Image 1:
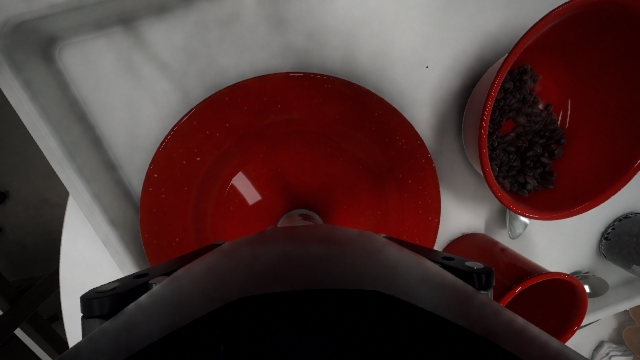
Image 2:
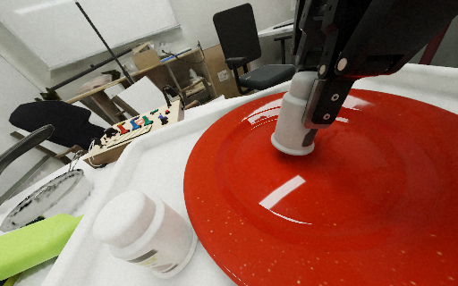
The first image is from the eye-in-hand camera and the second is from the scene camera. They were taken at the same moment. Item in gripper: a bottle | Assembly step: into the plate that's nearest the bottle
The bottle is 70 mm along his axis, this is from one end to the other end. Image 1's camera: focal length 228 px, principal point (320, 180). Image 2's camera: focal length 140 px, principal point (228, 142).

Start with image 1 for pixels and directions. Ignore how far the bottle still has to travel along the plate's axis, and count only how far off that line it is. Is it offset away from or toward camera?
Away

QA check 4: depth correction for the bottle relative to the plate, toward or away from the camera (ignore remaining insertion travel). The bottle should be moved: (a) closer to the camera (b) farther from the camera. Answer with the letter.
a

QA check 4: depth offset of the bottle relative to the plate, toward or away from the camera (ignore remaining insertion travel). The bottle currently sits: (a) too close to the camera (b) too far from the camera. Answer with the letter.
b

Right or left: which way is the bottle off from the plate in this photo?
It's off to the left.

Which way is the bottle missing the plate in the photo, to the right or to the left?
It's missing it to the left.

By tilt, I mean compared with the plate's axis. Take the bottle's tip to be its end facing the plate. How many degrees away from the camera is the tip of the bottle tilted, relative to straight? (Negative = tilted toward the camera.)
15°
